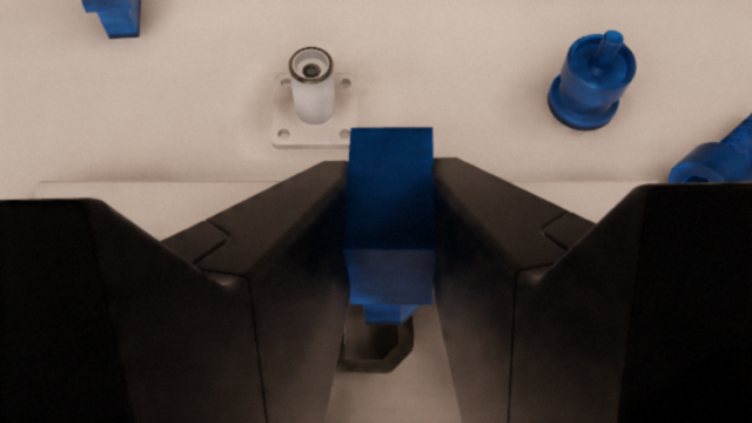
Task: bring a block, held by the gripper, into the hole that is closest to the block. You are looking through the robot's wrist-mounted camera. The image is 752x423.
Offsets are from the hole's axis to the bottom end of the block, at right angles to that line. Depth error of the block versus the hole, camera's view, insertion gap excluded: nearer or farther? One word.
farther
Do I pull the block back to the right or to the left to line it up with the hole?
left
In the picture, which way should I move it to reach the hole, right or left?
left
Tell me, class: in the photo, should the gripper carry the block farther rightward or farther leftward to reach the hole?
It should carry it farther leftward.
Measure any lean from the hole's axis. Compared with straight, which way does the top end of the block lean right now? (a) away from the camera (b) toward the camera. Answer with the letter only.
a
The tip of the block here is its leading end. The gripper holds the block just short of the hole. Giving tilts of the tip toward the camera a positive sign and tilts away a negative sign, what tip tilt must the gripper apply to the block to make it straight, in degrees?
-9°
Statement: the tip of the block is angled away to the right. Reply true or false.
true
